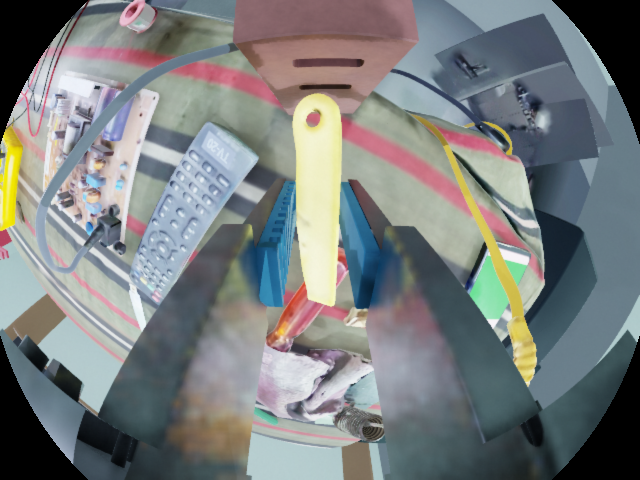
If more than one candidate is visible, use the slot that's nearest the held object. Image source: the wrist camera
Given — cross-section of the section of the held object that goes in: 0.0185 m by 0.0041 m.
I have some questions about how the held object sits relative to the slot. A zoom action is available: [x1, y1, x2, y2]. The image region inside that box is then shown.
[210, 10, 440, 240]
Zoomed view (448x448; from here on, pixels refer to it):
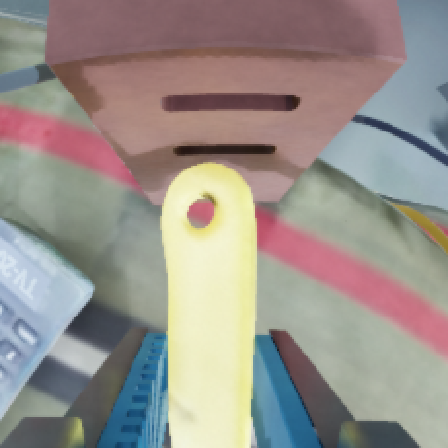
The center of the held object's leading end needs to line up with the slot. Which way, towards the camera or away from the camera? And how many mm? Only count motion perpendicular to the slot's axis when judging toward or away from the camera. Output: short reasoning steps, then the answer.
Leading end at [206, 163], slot at [224, 149]
Gap along the axis ≈ 5.5 mm
Pushed straight in, it lands at [206, 138]
Its miss has a component of 11.6 px towards the camera
Scale that way ≈ 1.45 px/mm
Offset = 11.6 / 1.45 = 8.0 mm
Final answer: 8.0 mm away
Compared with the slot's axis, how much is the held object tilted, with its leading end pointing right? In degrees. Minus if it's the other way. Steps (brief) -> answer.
Leading end at [206, 163]
50 mm back along its center line: [211, 412]
If it were straight, that would be at [214, 413]
The difference has a component of 3.5 px left
At about 4.91 px/mm, that's 3.5 / 4.91 = 0.7 mm
Its rear end leans asin(0.7 / 50) = 1° that way, so its leading end points right
Final answer: 1
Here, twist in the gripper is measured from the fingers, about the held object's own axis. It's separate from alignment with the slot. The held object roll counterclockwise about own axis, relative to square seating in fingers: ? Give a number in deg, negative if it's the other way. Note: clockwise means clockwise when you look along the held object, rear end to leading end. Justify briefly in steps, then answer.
Across its leading end, its midline runs from [184, 166] to [230, 161]
Square in the fingers, that would run from [181, 164] to [232, 163]
So it's rolled about 22° counterclockwise
Final answer: 22
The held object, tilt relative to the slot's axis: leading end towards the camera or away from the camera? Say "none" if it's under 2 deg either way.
none
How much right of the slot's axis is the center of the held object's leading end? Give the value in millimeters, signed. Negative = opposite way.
-3.6
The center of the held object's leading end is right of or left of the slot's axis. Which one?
left
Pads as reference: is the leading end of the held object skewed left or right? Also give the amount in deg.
2 deg left
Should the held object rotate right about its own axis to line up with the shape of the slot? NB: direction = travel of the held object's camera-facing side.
yes
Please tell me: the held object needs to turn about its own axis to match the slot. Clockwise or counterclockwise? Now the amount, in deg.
22 deg clockwise
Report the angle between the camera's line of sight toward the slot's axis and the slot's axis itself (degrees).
73
